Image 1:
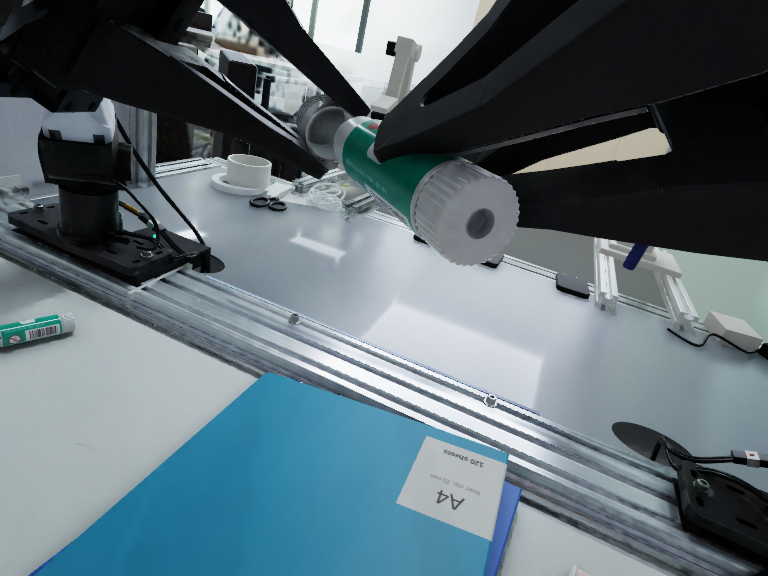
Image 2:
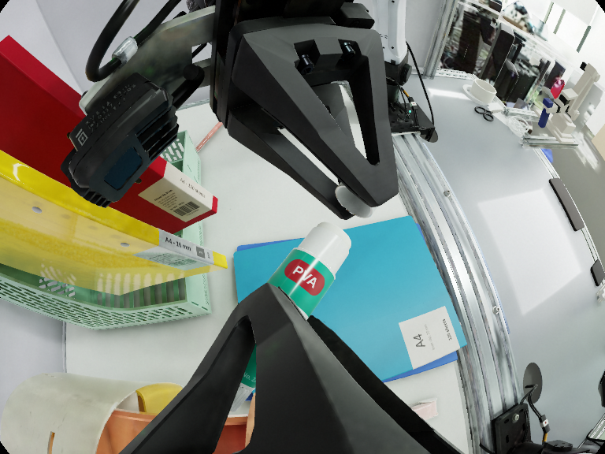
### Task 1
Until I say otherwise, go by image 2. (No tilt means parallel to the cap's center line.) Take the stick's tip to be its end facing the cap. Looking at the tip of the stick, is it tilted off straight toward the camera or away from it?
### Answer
Away

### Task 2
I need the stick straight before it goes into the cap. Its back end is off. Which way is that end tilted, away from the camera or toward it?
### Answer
Toward the camera.

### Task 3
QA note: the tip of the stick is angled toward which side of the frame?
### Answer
Left

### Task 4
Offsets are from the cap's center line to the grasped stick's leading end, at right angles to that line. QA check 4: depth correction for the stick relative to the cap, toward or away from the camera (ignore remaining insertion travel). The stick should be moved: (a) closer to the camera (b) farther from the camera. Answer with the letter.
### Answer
b

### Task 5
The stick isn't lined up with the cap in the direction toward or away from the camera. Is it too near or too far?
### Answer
Too near

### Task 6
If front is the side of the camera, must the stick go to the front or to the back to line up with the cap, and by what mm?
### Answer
To the back, 4 mm.

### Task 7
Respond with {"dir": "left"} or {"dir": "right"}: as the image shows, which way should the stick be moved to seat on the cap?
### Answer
{"dir": "left"}

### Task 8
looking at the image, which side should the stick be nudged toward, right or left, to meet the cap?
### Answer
left
